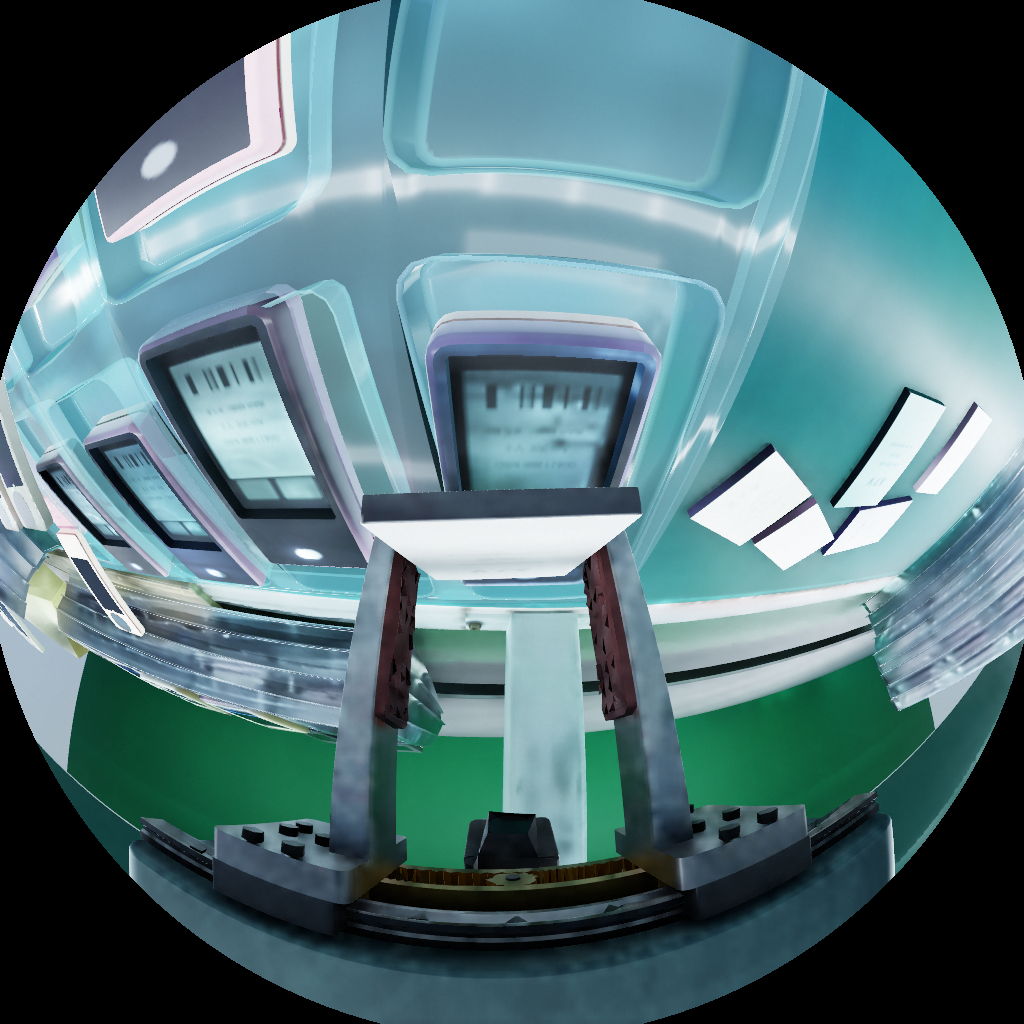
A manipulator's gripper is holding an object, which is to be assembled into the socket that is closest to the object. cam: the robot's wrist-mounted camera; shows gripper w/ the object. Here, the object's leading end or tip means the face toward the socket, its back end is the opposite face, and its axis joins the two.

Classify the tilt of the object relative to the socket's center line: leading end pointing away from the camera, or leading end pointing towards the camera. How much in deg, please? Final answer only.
towards, 21 deg
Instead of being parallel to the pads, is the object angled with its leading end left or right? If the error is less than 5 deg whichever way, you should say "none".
none
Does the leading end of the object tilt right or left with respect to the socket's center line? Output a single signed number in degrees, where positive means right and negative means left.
0
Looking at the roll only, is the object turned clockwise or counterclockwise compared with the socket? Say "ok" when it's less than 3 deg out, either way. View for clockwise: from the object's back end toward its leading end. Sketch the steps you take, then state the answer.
Across its leading end, its midline runs from [411, 543] to [588, 537]
Matched to the socket, that would run from [411, 543] to [588, 537]
So it's rolled about 0°
Answer: ok
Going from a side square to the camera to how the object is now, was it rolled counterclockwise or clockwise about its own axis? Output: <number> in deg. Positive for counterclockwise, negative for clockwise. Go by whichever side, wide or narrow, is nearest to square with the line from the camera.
-1
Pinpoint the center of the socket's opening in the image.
[537, 471]
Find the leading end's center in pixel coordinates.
[500, 541]
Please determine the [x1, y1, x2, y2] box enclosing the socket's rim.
[442, 355, 648, 544]
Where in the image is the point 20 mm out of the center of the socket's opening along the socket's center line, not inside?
[543, 532]
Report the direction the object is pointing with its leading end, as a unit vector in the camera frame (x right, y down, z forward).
[-0.04, -0.95, 0.30]
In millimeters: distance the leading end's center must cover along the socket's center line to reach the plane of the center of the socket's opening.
21.8 mm
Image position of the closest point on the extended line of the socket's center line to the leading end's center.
[544, 538]
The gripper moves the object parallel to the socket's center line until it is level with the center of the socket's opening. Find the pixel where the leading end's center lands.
[499, 473]
